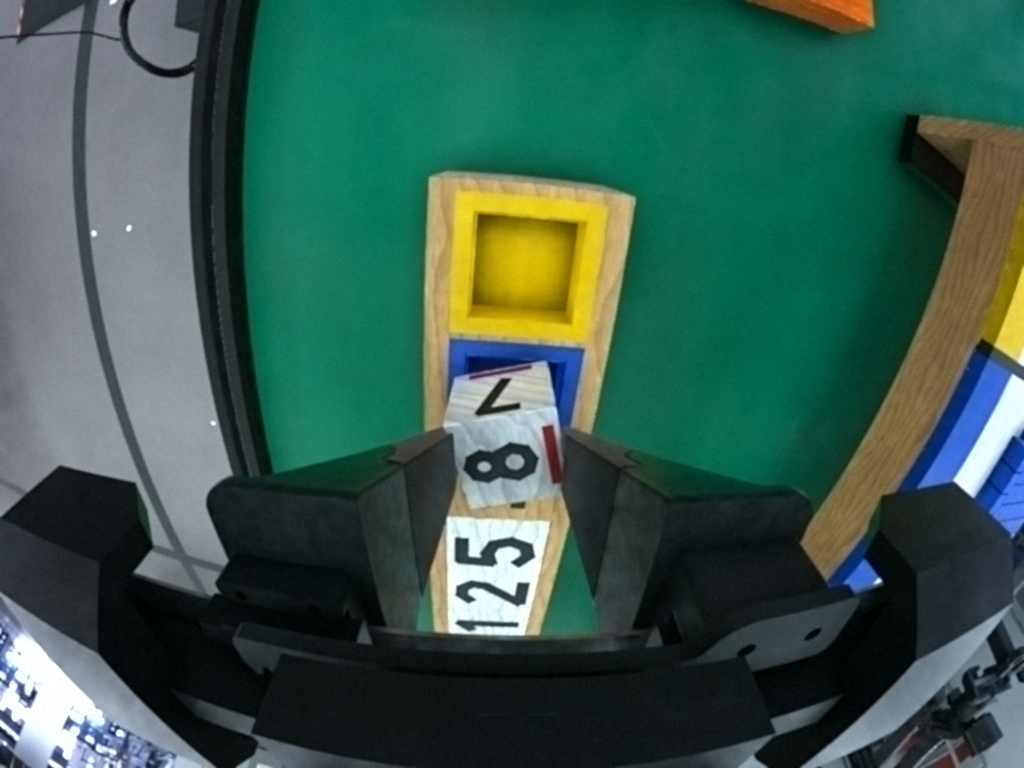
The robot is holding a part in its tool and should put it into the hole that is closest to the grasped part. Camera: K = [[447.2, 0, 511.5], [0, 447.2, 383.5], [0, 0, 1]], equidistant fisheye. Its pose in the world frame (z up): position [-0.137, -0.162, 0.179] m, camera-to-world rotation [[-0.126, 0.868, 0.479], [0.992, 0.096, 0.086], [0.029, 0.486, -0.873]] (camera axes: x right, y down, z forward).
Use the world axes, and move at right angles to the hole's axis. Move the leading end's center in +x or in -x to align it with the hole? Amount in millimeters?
0.1 mm +x
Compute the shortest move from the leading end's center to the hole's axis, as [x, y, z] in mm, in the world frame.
[0.1, 0.9, 0.0]
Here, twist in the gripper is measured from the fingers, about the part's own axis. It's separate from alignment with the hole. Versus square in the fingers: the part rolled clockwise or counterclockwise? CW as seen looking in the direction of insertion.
counterclockwise
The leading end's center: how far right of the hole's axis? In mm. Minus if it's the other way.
-0.8
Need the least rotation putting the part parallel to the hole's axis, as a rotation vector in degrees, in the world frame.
[-2, 2, 0]
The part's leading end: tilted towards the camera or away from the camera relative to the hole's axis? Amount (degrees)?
3° away
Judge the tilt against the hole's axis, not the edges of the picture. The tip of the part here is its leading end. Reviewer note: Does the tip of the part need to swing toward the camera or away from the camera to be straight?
The tip needs to swing 3° toward the camera.
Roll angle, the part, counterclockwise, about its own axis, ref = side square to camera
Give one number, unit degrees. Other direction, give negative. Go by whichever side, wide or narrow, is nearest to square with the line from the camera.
11
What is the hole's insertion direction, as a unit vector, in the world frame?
[0.00, 0.00, -1.00]
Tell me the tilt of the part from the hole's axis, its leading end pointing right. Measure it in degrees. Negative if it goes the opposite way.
1
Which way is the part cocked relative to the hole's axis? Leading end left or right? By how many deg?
1° right
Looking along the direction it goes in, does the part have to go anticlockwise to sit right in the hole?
No
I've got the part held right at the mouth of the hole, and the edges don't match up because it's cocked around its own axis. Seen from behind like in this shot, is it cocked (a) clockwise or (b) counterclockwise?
b
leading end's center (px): [509, 408]
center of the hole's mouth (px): [511, 401]
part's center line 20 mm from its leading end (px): [509, 442]
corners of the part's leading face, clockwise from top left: [454, 376], [547, 360], [560, 438], [475, 452]
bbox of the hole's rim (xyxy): [462, 355, 564, 442]
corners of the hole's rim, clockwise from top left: [466, 355], [564, 362], [551, 442], [462, 437]
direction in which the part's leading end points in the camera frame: [-0.01, -0.45, 0.89]
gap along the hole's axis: 4.8 mm
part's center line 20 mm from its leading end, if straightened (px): [511, 445]
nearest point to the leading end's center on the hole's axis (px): [511, 409]
